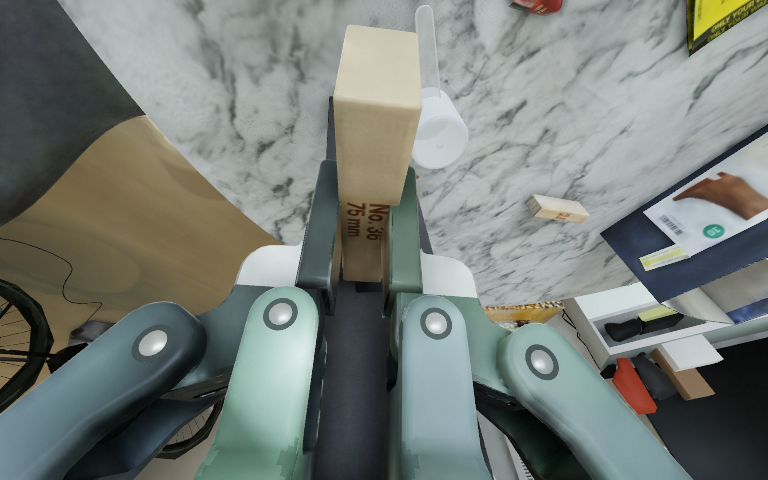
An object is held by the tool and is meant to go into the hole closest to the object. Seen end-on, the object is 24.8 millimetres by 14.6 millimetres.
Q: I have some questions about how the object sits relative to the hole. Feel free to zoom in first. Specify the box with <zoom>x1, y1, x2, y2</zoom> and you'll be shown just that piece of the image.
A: <zoom>250, 0, 660, 410</zoom>
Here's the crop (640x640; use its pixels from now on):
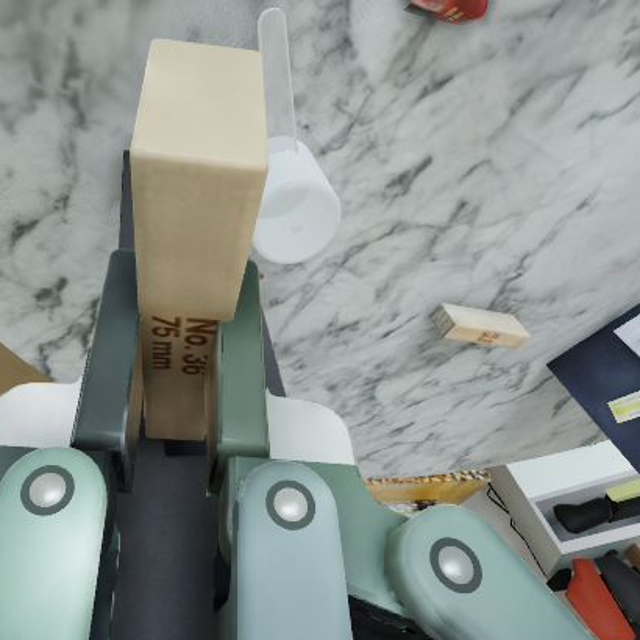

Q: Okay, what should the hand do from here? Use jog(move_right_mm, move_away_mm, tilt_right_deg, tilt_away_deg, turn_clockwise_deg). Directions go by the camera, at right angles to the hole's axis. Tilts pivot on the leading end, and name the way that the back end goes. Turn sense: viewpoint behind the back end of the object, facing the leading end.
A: jog(5.2, 0.6, -1, 10, -6)

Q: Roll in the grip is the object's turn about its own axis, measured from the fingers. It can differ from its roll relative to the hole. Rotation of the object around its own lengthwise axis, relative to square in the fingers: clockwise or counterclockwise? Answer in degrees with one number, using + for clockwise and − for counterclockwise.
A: 0
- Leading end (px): (177, 396)
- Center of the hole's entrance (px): (196, 409)
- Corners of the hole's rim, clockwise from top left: (161, 371), (222, 370), (236, 454), (164, 457)
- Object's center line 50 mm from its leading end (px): (190, 252)
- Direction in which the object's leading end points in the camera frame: [-0.10, 0.51, 0.85]
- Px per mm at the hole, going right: 3.7
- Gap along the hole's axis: 6.1 mm
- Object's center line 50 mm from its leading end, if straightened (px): (190, 220)
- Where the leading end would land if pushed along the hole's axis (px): (176, 409)
